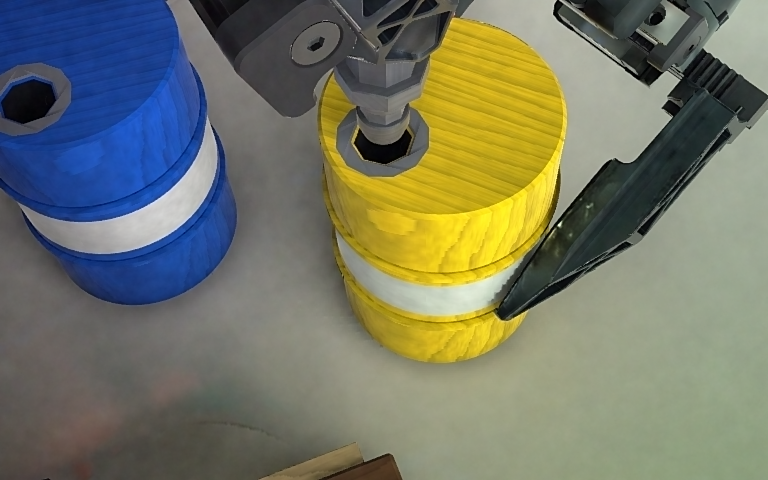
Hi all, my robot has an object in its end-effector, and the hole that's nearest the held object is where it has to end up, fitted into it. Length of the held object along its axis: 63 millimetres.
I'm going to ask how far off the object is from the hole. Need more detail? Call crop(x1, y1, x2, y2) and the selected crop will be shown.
crop(310, 30, 470, 190)
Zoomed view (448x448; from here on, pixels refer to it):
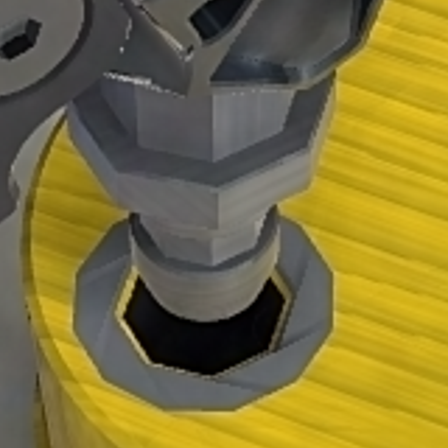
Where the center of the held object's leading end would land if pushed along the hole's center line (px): (209, 319)
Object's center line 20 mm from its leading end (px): (202, 118)
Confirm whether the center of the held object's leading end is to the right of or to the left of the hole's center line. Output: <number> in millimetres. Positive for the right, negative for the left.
0
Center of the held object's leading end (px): (205, 275)
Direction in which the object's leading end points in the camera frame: [0.01, 0.51, 0.86]
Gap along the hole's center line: 6 mm
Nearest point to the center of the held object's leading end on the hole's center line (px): (199, 258)
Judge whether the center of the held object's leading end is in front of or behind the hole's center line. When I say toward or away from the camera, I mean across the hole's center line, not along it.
In front
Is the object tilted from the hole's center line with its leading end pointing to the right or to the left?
Left
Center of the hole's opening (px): (203, 302)
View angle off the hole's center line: 35°
